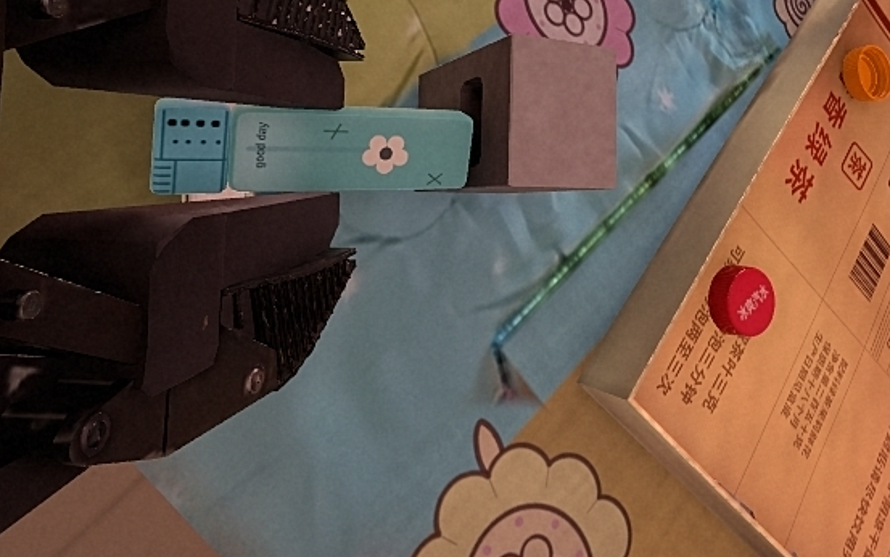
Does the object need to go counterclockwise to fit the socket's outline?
Yes

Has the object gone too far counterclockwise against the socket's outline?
No

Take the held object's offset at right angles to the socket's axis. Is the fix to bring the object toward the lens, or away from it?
Away from the lens, 2 mm.

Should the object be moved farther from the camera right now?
Yes

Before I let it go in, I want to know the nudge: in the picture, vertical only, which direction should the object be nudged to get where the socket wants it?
Up

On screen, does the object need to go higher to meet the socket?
Yes

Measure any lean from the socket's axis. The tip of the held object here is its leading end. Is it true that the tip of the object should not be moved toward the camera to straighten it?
Yes

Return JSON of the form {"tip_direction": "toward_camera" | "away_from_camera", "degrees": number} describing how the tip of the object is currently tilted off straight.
{"tip_direction": "toward_camera", "degrees": 2}

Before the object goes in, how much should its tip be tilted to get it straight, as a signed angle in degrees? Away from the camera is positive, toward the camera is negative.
+2°

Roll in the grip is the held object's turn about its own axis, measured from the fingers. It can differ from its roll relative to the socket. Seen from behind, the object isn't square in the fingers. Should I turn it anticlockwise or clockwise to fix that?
anticlockwise

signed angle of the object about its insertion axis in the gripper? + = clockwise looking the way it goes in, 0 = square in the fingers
+15°

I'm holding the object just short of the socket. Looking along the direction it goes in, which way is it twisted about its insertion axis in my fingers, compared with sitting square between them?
Clockwise

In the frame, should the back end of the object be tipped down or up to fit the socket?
up

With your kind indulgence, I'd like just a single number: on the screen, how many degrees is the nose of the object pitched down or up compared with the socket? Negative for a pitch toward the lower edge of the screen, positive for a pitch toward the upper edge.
+2°
